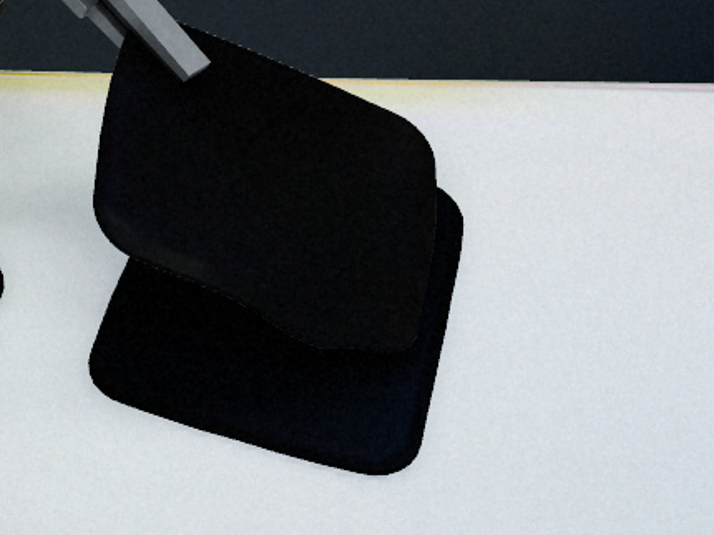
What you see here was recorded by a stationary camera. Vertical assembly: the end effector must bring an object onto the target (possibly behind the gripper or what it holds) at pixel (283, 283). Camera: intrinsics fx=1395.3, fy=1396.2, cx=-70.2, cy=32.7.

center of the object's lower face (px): (269, 183)
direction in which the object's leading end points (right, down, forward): [-0.32, 0.59, 0.74]
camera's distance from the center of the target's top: 53.6 cm
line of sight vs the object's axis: 45°
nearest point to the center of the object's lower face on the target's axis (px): (290, 224)

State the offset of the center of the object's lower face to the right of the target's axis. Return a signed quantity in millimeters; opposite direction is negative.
-9

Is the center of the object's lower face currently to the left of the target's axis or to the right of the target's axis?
left

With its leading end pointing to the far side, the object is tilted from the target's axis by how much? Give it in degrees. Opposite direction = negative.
3

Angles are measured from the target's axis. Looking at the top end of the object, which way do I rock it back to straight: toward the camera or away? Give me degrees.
Away from the camera, 3°

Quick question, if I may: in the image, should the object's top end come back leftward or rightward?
It should come back 26° leftward.

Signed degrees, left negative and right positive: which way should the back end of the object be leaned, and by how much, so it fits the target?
-26°

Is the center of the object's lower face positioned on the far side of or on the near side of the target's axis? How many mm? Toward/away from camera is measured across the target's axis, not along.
18 mm to the far side

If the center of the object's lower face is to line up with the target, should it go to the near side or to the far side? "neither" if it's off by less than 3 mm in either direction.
near side
